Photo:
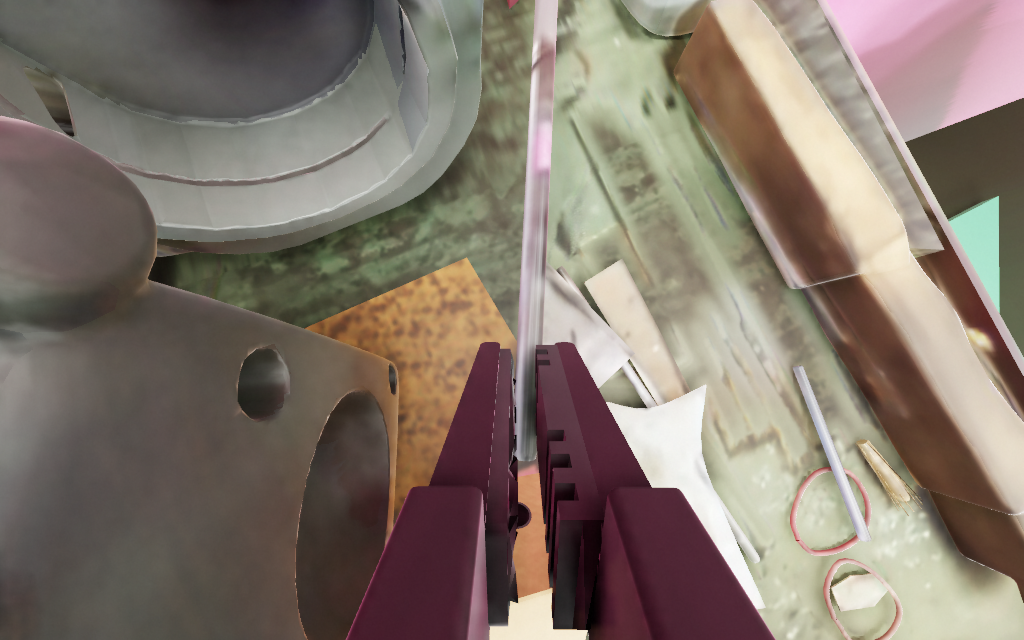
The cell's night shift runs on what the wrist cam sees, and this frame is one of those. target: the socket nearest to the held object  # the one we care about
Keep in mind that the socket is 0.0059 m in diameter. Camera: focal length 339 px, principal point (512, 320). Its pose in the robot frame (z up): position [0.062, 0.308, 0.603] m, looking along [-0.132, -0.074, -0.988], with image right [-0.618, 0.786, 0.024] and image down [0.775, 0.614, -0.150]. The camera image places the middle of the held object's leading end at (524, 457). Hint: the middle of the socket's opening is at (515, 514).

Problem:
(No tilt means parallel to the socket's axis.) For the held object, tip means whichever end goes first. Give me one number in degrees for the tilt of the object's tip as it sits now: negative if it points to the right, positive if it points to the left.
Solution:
-3°

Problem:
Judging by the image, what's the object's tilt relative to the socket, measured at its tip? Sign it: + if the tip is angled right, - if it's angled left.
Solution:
3°
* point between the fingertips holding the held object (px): (526, 380)
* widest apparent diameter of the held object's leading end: 26 px
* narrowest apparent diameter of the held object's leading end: 8 px
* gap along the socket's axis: 18 mm

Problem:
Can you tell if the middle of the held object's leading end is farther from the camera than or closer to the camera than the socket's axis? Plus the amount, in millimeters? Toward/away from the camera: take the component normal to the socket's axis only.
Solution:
closer, 3 mm

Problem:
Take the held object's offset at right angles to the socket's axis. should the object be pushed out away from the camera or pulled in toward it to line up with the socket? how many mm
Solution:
pushed out away from the camera, 3 mm

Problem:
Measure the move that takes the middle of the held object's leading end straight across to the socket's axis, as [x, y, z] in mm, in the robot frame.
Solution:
[-1.1, -1.0, -2.9]

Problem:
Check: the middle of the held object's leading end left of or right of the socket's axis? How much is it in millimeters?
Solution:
0 mm

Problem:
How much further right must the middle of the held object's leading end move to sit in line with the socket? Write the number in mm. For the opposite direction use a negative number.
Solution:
0
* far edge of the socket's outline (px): (517, 503)

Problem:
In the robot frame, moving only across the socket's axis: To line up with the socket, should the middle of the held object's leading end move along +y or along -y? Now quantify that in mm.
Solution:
-y, 1 mm

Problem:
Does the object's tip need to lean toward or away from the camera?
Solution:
It needs to lean away from the camera.

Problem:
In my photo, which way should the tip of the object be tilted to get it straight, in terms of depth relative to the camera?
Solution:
Away from the camera
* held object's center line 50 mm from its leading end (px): (536, 207)

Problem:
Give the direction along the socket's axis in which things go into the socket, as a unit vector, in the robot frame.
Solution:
[0.74, 0.50, -0.46]
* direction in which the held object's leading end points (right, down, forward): [-0.05, 0.99, -0.09]
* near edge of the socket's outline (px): (514, 526)
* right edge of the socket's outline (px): (529, 516)
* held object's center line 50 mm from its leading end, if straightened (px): (553, 178)
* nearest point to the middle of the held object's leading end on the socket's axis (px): (522, 446)
